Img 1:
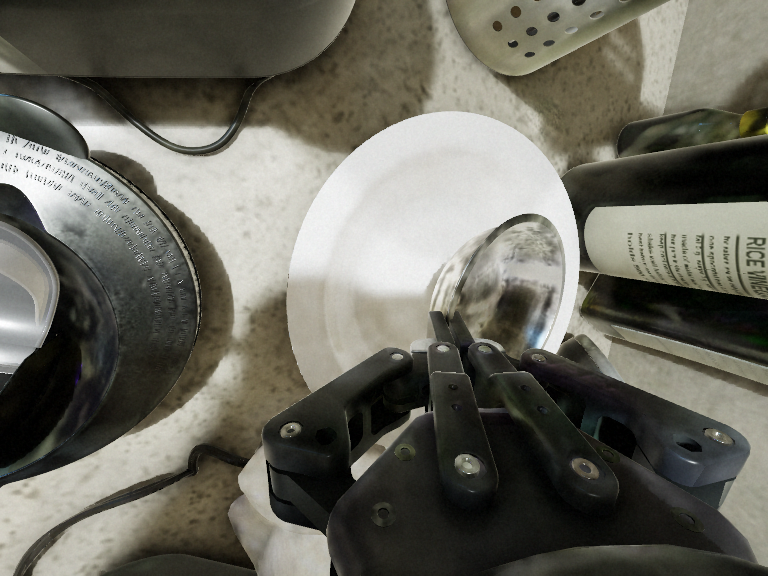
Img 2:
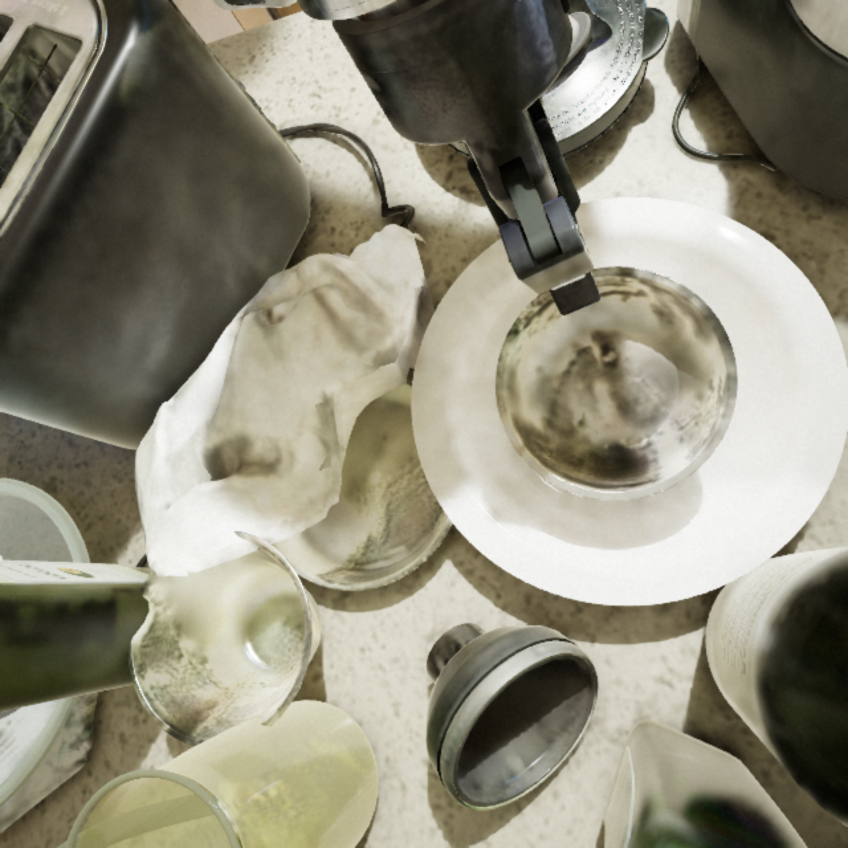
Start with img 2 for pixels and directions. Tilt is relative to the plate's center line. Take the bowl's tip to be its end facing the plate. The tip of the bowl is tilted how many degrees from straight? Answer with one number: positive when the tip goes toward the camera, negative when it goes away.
-14.0°

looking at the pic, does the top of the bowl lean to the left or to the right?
left

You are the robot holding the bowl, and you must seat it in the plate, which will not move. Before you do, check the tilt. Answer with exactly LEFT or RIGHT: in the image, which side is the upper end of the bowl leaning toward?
LEFT
